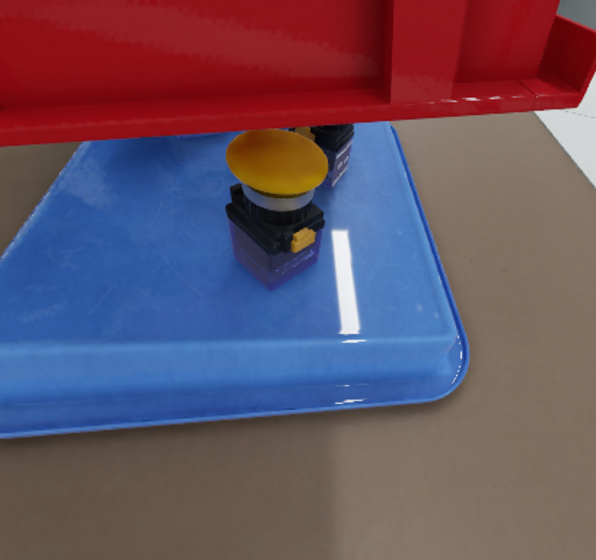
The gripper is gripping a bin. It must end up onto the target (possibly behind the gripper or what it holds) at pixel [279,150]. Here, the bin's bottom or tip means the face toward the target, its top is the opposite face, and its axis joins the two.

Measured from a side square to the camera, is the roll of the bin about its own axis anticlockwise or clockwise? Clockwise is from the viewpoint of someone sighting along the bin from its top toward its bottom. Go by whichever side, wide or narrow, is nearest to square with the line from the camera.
clockwise

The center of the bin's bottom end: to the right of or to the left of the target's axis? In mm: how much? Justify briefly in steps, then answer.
Bottom at (268, 51), target at (279, 150)
Gap along the axis ≈ 33.7 mm
Pushed straight on, it lands at (270, 149)
Its miss has a component of 8.8 px to the left
Scale that way ≈ 2.65 px/mm
Offset = 8.8 / 2.65 = 3.3 mm
=> left, 3.3 mm

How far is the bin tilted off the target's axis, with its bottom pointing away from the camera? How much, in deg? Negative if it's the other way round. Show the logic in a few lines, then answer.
Bottom at (268, 51)
10 mm back along its center line: (259, 9)
If it were straight, that would be at (267, 11)
The difference has a component of 1.0 px further from the camera
At about 1.12 px/mm, that's 1.0 / 1.12 = 0.9 mm
Its top leans asin(0.9 / 10) = 5° that way, so its bottom points nearer to the camera
=> -5

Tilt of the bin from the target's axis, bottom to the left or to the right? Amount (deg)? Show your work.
Bottom at (268, 51)
10 mm back along its center line: (259, 9)
If it were straight, that would be at (267, 11)
The difference has a component of 8.6 px to the left
At about 3.76 px/mm, that's 8.6 / 3.76 = 2.3 mm
Its top leans asin(2.3 / 10) = 13° that way, so its bottom points to the right
=> right, 13 degrees

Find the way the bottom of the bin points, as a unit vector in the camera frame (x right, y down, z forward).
[0.00, 0.64, 0.77]

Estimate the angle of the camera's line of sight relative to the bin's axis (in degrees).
77 degrees

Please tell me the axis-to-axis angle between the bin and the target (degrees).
14 degrees
